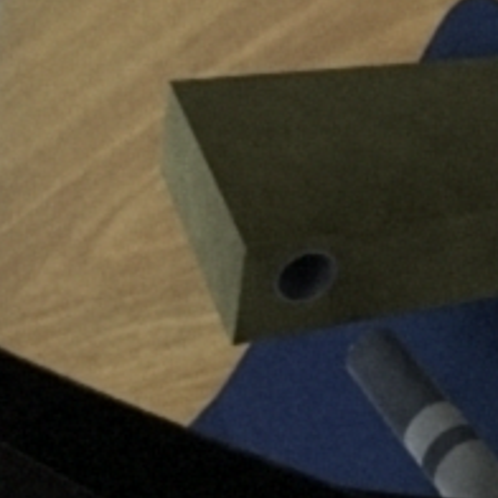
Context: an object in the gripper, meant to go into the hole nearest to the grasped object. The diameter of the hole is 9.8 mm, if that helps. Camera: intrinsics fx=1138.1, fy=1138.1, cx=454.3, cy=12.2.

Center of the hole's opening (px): [306, 277]
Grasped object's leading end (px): [370, 349]
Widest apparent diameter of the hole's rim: 61 px
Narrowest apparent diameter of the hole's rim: 41 px
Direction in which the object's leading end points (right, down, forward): [-0.54, -0.40, 0.74]
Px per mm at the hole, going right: 6.3
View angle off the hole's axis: 46°
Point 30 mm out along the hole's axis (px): [376, 414]
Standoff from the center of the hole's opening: 14.7 mm
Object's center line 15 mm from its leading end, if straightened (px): [408, 421]
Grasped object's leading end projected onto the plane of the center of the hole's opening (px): [337, 287]
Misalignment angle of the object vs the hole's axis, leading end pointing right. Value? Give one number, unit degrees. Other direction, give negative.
-8
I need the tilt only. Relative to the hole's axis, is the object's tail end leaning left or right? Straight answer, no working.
Right
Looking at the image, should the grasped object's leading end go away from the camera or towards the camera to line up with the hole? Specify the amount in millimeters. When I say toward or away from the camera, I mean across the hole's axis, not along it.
5.8 mm towards
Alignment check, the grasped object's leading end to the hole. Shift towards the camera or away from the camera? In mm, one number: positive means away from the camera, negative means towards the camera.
-5.8
